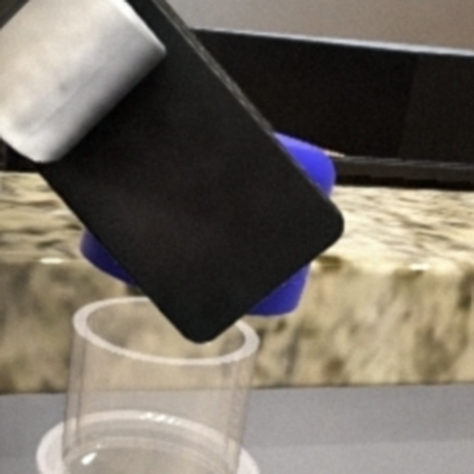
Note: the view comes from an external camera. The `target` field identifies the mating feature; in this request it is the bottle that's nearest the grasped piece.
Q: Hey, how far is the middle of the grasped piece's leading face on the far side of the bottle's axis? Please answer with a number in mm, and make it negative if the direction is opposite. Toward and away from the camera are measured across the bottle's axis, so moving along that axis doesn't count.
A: 0.7

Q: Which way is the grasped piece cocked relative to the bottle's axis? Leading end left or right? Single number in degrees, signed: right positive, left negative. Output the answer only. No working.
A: -8

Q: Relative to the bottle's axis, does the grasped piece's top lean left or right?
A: Right

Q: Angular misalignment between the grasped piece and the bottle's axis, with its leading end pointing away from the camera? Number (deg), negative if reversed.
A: -2

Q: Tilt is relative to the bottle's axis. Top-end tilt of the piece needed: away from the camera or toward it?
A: The top end needs tilting 2° toward the camera.
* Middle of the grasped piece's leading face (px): (187, 274)
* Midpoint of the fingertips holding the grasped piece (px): (264, 257)
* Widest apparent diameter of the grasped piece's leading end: 227 px
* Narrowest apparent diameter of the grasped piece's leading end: 54 px
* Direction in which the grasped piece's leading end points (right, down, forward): [-0.23, 0.92, 0.31]
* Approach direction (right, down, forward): [-0.09, 0.94, 0.34]
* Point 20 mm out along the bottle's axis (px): (184, 181)
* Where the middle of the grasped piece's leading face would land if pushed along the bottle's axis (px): (180, 327)
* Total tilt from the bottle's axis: 8°
